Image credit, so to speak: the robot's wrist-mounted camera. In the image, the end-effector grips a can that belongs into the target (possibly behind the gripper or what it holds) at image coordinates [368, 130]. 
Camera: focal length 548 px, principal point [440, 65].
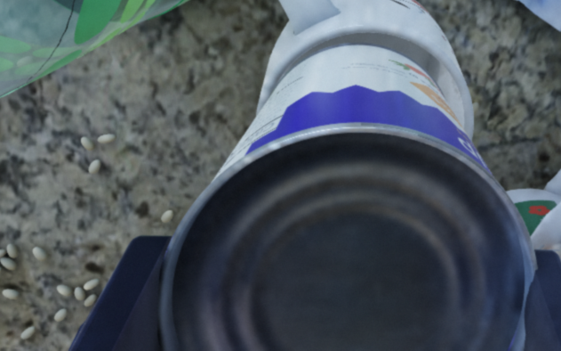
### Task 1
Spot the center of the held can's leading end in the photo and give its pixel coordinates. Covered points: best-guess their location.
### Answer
[358, 136]
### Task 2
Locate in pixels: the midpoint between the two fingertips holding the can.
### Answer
[354, 252]
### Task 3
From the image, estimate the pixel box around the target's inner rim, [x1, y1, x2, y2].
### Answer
[263, 32, 466, 217]
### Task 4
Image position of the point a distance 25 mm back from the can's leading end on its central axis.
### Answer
[358, 157]
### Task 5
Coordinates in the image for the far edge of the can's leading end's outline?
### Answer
[363, 224]
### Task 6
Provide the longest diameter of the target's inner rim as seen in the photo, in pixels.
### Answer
203 px
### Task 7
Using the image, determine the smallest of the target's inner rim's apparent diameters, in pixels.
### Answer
185 px
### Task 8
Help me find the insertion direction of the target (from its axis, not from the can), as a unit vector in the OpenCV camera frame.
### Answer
[-0.16, -0.28, 0.95]
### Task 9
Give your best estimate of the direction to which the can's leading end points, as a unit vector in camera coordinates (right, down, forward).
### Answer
[-0.14, -0.18, 0.97]
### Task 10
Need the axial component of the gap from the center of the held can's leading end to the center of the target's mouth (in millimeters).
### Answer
6 mm
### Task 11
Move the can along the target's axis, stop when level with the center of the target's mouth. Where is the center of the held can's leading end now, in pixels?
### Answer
[358, 130]
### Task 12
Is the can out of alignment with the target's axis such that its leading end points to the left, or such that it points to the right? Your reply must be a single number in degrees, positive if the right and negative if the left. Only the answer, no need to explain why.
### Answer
+1
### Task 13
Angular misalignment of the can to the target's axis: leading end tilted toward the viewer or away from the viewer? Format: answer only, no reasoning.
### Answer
Away
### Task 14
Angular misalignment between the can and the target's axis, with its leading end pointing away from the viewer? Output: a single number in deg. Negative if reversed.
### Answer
+6
